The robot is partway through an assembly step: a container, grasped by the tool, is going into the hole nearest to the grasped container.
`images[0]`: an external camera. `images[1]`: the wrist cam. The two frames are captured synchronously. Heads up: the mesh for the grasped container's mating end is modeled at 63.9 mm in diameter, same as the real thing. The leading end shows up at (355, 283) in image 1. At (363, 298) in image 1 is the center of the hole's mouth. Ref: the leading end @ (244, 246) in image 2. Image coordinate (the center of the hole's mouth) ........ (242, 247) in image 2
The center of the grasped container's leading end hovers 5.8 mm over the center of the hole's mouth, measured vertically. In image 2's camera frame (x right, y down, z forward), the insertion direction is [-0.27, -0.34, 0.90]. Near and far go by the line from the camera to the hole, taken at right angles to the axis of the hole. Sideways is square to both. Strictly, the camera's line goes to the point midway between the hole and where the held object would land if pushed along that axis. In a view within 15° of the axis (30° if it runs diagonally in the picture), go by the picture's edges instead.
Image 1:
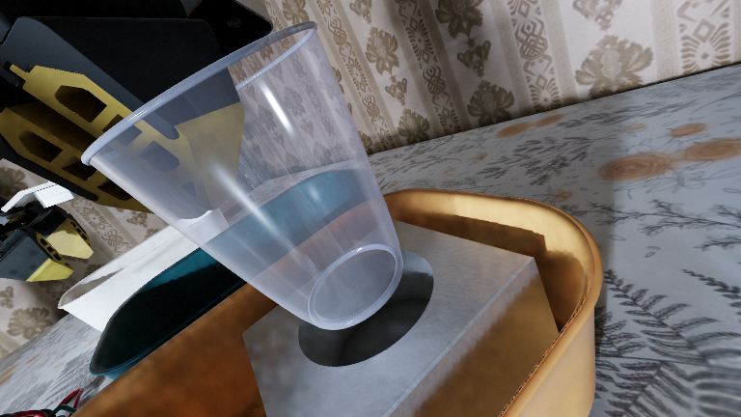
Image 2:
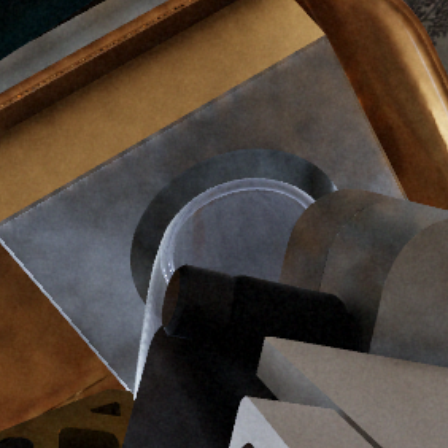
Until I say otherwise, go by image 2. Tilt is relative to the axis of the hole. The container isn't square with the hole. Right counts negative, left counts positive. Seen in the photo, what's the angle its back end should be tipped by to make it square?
-4°
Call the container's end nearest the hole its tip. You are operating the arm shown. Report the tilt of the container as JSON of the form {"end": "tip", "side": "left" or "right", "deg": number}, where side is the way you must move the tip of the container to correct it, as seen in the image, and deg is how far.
{"end": "tip", "side": "left", "deg": 4}
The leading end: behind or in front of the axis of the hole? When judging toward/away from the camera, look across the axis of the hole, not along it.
In front
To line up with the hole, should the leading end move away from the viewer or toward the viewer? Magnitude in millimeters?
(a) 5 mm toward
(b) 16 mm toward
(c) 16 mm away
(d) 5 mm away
d
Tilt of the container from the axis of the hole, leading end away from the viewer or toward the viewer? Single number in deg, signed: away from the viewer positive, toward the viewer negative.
-3
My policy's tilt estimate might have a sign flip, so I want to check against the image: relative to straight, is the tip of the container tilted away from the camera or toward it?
The tip is tilted toward the camera.
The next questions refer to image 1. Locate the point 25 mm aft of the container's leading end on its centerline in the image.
(326, 244)
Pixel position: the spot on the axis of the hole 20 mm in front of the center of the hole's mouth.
(342, 265)
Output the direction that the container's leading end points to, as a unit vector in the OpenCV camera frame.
[0.48, 0.77, 0.42]
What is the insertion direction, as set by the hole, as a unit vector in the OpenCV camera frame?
[0.44, 0.82, 0.37]
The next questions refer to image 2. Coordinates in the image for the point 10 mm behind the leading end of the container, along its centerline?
(250, 269)
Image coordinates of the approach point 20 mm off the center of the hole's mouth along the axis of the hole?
(258, 290)
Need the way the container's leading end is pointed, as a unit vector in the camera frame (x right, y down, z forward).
[-0.22, -0.41, 0.89]
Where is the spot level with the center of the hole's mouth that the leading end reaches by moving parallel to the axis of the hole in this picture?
(240, 234)
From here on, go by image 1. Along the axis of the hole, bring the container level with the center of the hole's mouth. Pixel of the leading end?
(361, 292)
